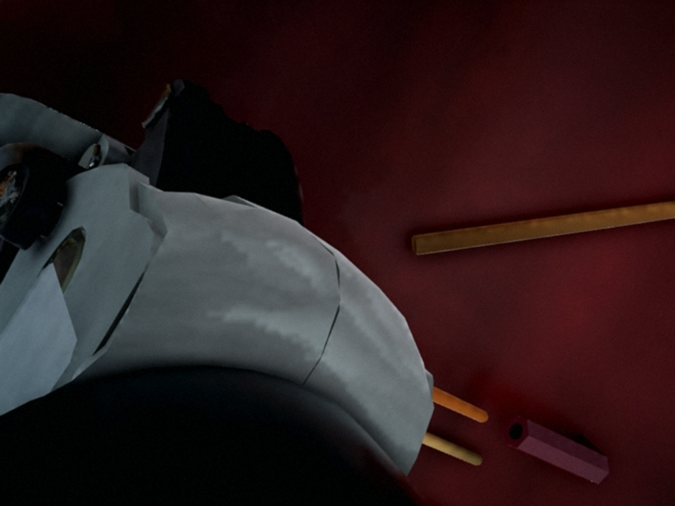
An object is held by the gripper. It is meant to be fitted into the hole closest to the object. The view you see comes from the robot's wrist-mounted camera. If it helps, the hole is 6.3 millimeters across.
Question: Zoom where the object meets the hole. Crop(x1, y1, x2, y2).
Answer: crop(410, 310, 550, 450)
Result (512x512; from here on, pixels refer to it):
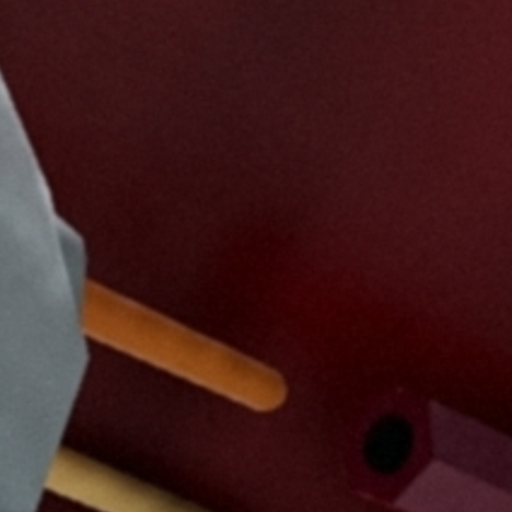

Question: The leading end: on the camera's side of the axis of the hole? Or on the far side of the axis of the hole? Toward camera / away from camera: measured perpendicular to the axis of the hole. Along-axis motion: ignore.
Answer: Far side

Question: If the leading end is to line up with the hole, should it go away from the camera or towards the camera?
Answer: Towards

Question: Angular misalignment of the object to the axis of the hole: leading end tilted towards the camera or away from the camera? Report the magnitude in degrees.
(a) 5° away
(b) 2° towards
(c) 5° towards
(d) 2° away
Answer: a

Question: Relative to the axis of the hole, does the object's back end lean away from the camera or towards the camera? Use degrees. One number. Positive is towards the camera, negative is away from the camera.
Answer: 5

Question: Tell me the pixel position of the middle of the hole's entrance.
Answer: (388, 443)

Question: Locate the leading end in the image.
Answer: (273, 393)

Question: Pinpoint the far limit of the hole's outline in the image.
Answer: (365, 433)

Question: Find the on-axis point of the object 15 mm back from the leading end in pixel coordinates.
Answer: (177, 348)

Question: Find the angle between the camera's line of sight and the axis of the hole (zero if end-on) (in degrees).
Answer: 44

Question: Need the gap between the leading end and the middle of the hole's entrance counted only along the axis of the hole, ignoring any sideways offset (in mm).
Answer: 10

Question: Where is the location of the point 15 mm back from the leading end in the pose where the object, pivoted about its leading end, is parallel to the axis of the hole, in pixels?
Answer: (168, 344)

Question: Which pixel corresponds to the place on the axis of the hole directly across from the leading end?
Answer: (318, 411)

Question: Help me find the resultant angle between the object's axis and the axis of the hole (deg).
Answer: 5
